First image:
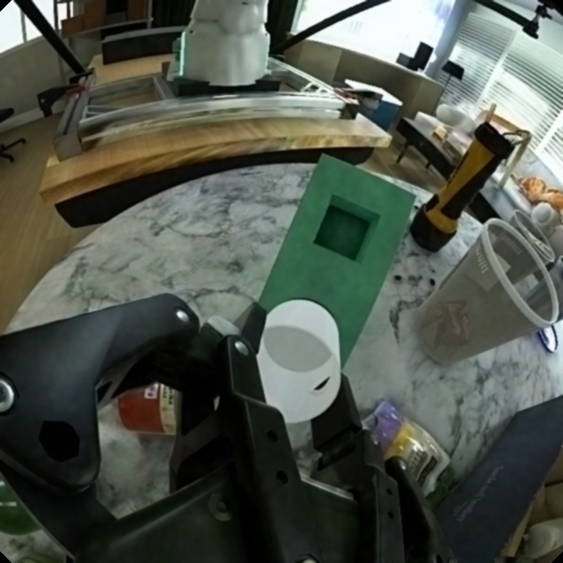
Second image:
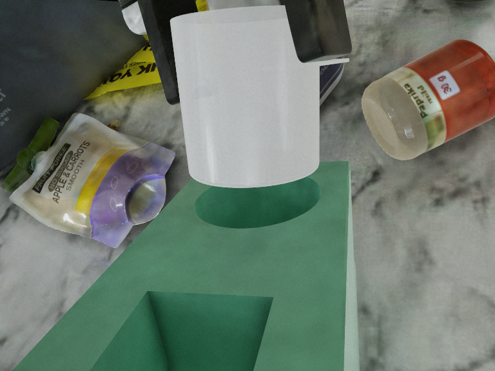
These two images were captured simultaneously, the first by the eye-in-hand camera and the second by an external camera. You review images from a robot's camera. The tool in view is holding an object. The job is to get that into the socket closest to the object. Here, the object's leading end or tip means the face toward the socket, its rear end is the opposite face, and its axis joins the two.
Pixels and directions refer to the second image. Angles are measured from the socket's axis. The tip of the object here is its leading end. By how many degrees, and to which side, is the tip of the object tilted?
4° to the left
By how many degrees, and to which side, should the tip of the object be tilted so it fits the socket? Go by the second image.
4° to the right
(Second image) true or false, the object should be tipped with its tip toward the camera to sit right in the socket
false
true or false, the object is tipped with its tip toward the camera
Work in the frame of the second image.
true
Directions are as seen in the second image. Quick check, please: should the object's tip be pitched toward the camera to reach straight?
No
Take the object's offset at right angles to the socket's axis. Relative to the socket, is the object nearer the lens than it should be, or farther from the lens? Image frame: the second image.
Nearer
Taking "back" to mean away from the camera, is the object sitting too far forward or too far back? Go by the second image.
too far forward
